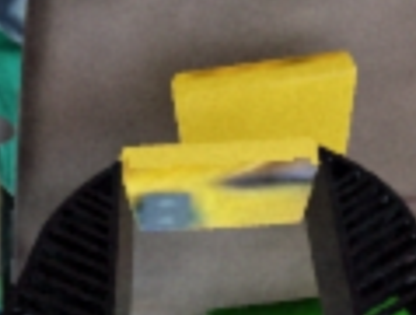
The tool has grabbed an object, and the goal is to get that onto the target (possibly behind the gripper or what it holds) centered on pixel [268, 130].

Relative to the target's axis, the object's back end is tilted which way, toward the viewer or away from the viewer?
Away
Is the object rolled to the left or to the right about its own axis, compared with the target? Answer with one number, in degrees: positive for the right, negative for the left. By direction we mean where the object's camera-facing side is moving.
2
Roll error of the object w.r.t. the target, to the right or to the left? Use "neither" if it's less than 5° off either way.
neither
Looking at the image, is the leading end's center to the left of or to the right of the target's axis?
Left
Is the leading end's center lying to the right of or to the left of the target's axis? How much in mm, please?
13.0 mm left
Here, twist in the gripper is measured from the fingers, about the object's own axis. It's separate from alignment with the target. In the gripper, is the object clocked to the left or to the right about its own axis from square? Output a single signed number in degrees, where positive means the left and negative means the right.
0
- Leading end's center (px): (218, 174)
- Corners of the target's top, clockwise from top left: (173, 95), (359, 68), (346, 159), (188, 183)
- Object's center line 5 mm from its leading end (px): (220, 194)
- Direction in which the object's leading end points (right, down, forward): [-0.06, -0.82, 0.57]
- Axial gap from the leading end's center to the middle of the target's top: 7.3 mm
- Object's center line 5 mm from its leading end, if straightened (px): (221, 192)
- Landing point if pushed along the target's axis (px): (214, 149)
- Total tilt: 11°
